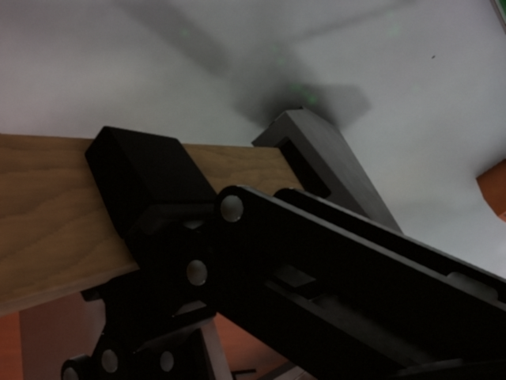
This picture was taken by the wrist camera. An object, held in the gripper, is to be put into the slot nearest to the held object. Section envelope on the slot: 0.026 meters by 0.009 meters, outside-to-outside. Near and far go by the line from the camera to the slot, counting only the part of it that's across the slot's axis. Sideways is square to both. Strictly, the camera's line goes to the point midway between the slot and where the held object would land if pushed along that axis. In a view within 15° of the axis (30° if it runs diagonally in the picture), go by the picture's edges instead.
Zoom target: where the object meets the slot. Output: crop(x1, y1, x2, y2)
crop(190, 80, 380, 270)
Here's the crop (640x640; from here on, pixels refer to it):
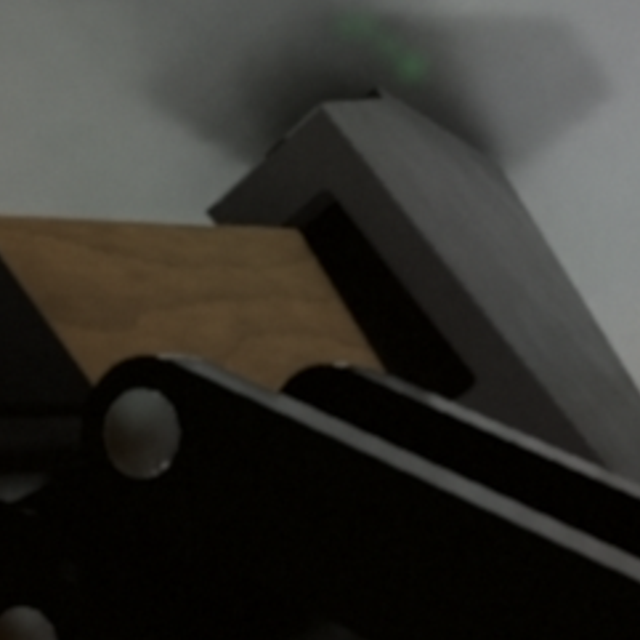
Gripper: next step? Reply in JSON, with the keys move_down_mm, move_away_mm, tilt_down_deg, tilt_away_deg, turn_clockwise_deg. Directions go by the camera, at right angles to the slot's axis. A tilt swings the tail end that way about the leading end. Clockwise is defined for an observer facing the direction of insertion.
{"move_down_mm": -1.9, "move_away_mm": -0.8, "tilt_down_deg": 7, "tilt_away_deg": 1, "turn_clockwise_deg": -4}
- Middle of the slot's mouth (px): [370, 308]
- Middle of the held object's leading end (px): [332, 347]
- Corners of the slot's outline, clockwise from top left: [266, 238], [325, 185], [480, 381], [415, 431]
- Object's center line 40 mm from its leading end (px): [125, 373]
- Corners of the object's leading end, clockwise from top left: [244, 266], [297, 226], [425, 433], [368, 470]
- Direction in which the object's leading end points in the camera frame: [0.46, -0.06, 0.89]
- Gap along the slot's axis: 12.1 mm
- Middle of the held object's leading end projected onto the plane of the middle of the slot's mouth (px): [371, 328]
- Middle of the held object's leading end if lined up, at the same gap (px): [331, 326]
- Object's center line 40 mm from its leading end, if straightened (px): [148, 438]
